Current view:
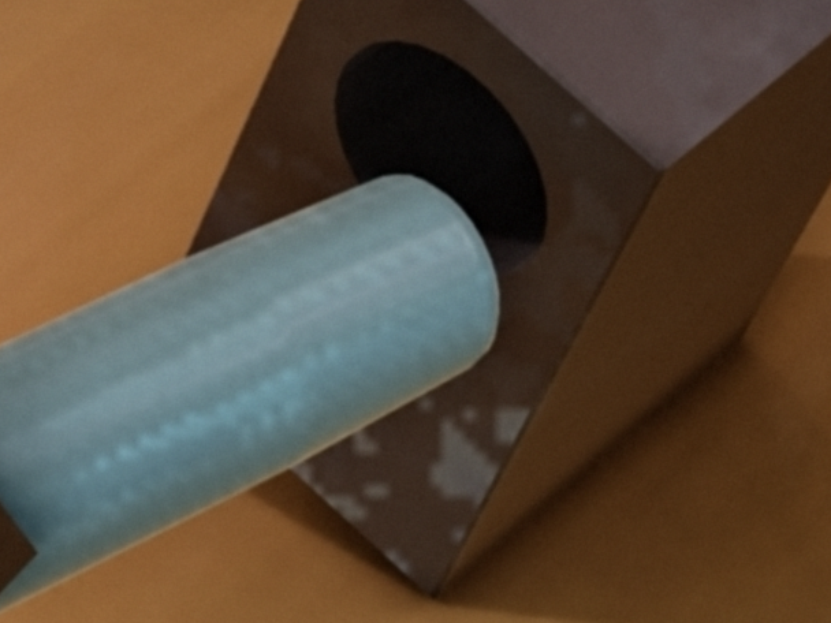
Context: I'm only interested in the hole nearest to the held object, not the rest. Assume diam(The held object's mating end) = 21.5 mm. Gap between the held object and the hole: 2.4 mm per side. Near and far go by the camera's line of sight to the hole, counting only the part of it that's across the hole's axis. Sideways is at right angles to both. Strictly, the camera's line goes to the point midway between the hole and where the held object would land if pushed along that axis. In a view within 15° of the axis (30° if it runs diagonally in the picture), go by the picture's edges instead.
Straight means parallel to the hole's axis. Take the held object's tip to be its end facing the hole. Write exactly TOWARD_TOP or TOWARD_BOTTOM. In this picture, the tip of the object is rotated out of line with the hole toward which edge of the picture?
TOWARD_BOTTOM

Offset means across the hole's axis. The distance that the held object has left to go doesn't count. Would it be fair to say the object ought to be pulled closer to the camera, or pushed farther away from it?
pushed

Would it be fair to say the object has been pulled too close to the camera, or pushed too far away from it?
pulled

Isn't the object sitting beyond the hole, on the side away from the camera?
No

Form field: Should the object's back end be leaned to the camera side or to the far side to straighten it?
The back end should be leaned 5° to the camera side.

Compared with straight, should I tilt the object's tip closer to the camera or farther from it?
Farther from the camera.

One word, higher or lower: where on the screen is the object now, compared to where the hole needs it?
lower
